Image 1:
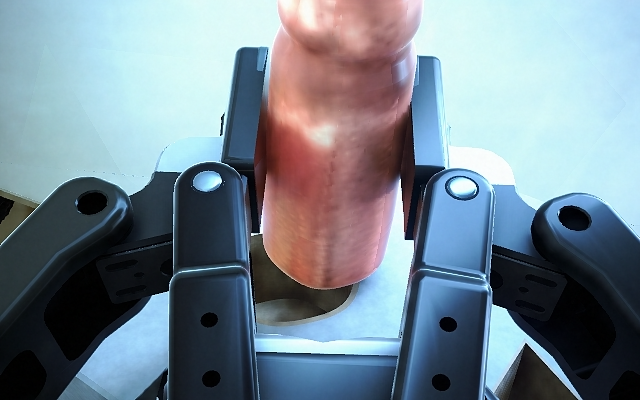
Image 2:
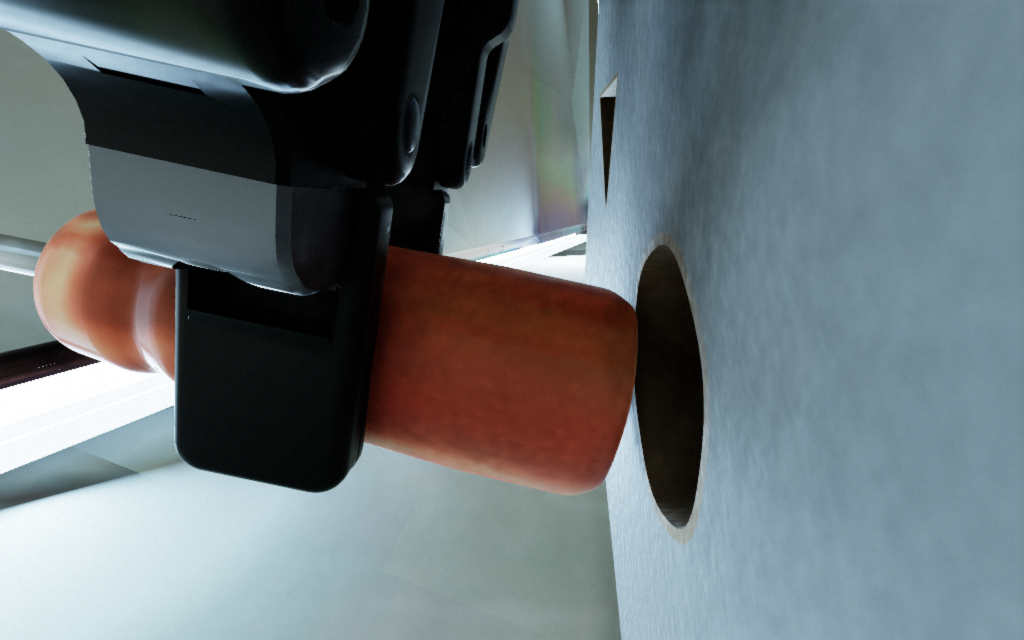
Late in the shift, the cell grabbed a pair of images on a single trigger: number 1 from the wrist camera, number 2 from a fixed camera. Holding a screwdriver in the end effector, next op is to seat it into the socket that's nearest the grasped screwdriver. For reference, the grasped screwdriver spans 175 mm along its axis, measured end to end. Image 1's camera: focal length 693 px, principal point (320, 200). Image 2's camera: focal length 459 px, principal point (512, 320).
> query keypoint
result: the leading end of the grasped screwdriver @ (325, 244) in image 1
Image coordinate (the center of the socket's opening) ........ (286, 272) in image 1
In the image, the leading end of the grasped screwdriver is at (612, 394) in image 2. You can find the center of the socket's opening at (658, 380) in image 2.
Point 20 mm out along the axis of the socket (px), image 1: (287, 210)
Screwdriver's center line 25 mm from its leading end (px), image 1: (331, 182)
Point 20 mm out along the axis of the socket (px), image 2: (510, 382)
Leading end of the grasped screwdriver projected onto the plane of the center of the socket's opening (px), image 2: (642, 394)
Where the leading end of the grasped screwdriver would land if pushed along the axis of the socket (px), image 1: (324, 258)

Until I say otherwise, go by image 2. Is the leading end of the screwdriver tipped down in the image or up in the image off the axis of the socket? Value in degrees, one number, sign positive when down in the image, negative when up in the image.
14

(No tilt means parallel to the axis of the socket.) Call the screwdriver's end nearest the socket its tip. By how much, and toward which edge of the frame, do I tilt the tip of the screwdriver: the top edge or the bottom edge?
14° toward the top edge

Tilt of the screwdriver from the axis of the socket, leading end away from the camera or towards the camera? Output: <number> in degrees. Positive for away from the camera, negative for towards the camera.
5

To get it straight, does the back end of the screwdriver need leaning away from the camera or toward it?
Away from the camera

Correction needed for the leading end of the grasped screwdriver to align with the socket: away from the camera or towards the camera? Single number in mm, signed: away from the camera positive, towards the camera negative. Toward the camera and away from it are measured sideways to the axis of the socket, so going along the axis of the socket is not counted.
-12

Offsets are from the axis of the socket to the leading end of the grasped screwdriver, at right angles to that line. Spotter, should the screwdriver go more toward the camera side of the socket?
Yes

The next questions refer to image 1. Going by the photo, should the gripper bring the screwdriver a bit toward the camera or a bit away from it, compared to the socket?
A bit toward the camera, 6 mm.

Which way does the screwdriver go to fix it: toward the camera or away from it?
Toward the camera, 6 mm.
